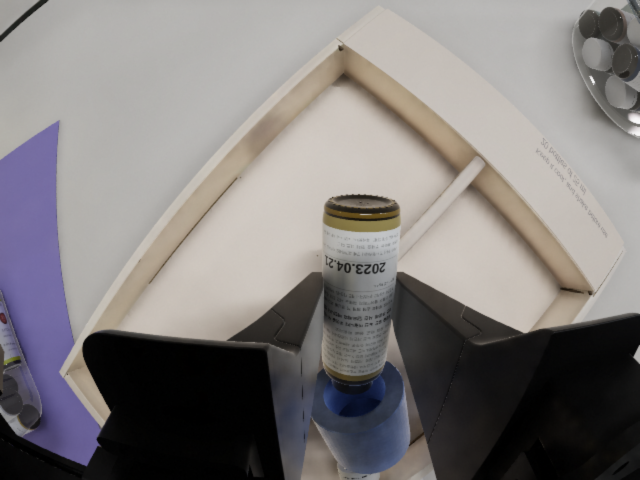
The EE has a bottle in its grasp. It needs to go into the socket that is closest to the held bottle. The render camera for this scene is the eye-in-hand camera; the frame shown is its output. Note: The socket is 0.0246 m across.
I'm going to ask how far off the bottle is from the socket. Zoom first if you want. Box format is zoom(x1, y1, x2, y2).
zoom(150, 130, 470, 450)
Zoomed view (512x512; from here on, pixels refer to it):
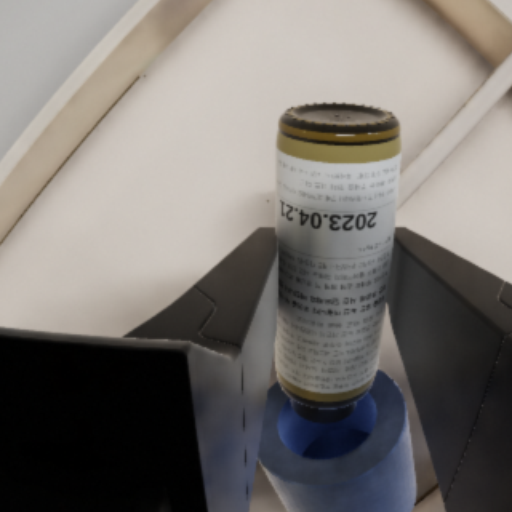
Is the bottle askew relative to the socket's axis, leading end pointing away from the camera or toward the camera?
Toward
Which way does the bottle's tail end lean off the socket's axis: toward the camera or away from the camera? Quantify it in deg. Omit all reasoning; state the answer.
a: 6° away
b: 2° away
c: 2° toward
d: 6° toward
a
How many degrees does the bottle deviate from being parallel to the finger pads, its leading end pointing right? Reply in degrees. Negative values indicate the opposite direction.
0
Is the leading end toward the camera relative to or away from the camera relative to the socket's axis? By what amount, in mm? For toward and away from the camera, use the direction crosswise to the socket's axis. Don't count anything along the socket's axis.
Away, 2.6 mm
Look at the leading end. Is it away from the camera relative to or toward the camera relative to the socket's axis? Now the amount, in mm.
Away, 2.6 mm
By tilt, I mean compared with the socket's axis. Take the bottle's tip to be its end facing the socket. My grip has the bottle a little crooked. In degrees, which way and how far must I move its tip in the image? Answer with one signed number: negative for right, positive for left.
-16°
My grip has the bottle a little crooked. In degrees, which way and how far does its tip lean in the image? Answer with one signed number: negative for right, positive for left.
16°
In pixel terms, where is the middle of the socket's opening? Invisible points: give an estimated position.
(326, 417)
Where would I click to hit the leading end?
(323, 400)
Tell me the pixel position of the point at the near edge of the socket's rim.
(339, 456)
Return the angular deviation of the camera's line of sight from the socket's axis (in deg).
36°
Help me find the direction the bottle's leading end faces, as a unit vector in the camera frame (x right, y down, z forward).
[0.00, 0.95, 0.32]
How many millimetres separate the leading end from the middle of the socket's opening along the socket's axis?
3.6 mm
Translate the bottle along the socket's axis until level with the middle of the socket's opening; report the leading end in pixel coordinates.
(326, 408)
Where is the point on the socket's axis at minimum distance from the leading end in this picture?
(323, 409)
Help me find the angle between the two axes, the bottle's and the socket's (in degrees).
17°
